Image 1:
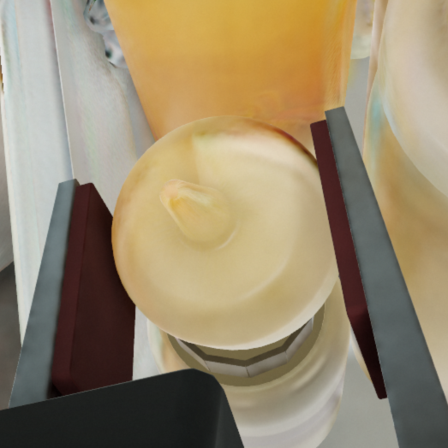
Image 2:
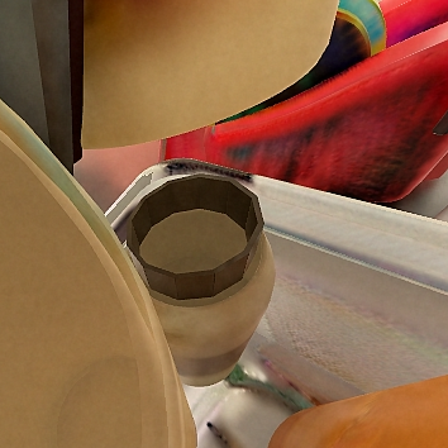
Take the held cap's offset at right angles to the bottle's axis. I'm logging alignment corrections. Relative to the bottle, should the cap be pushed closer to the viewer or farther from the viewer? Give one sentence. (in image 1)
It should be pushed farther from the viewer.

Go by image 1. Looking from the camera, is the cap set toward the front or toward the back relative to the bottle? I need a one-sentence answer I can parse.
It is set toward the front.

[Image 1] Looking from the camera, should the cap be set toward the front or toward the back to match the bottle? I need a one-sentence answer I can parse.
It should be set toward the back.

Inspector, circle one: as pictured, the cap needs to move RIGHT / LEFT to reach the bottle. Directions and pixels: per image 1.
Left

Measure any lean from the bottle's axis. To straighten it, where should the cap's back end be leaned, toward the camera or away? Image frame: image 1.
It should be leaned away from the camera.

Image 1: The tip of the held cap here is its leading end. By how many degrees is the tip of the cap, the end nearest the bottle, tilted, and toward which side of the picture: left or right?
11° to the right

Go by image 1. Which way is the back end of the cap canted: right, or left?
It's canted left.

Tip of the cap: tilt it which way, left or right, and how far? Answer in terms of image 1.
11° to the left
